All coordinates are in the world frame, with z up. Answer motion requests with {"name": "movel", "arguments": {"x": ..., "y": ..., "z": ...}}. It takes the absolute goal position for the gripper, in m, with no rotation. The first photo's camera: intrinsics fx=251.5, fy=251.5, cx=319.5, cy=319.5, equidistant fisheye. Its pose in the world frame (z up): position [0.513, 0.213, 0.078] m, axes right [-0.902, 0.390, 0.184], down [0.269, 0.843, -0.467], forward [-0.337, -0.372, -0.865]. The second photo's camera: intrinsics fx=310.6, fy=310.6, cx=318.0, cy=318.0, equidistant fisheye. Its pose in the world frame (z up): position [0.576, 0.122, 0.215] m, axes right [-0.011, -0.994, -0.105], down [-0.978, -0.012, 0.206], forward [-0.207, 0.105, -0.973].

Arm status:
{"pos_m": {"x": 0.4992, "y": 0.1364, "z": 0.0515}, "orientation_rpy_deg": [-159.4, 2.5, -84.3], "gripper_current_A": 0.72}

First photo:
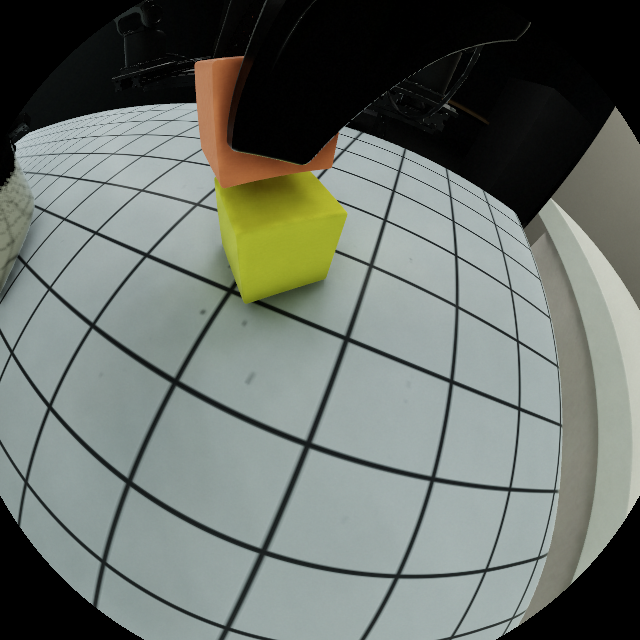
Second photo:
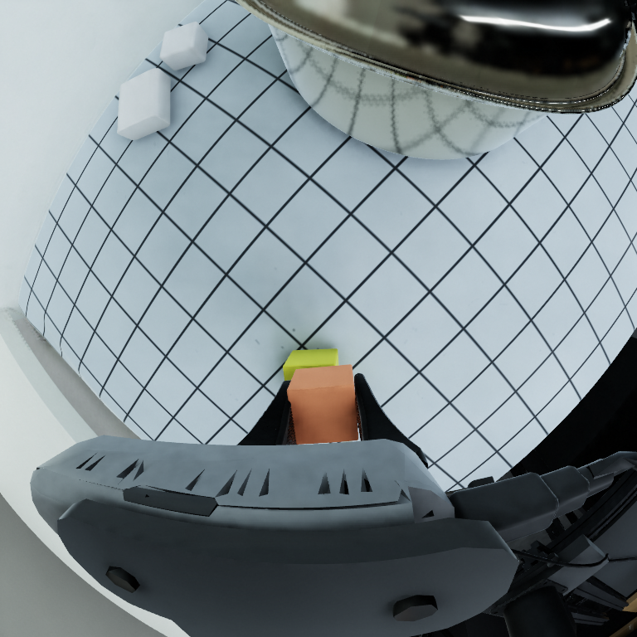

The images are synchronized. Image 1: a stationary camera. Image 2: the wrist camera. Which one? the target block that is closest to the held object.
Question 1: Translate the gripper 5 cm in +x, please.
{"name": "movel", "arguments": {"x": 0.5492, "y": 0.1364, "z": 0.0515}}
